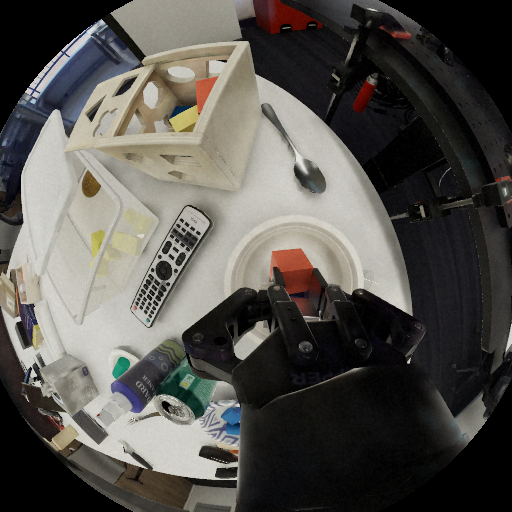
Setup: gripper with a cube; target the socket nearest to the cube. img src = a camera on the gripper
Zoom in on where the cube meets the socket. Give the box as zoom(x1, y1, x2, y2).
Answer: zoom(220, 220, 320, 320)
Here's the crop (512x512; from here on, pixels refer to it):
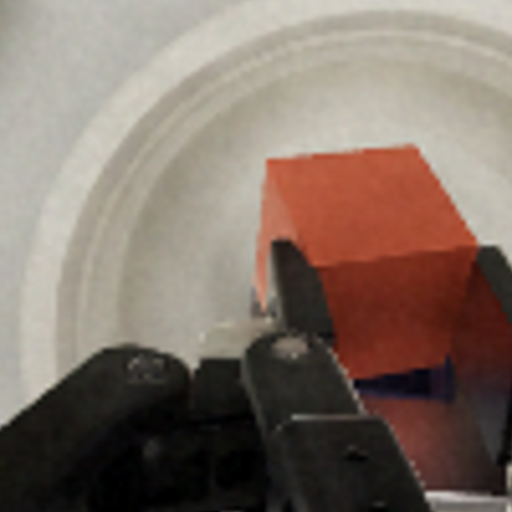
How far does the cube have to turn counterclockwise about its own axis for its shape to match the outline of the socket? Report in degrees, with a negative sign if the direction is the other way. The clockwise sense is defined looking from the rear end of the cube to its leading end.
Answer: -20
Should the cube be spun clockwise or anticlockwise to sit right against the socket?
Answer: clockwise
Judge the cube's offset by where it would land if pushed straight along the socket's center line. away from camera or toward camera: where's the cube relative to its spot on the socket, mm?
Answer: toward camera, 2.5 mm
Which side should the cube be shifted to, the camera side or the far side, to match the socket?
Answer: The far side, 2.5 mm.
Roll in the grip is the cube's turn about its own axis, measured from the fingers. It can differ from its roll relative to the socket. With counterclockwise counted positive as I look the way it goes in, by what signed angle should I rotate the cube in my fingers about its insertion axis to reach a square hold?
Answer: -13°
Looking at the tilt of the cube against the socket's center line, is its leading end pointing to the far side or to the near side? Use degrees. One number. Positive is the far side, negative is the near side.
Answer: 2
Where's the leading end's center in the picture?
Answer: [346, 321]
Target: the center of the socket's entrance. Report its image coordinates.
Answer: [366, 334]
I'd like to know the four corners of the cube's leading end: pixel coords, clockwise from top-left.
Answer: [252, 280], [390, 262], [446, 364], [294, 390]
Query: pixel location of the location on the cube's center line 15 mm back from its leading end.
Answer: [357, 261]
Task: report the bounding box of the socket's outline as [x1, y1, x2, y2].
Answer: [283, 277, 447, 397]
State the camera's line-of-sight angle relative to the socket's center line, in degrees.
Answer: 48
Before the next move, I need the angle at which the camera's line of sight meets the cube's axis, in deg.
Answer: 47
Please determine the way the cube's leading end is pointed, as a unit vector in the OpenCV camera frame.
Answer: [-0.02, 0.81, 0.59]
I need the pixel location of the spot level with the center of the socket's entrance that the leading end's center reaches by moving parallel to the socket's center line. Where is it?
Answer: [343, 339]
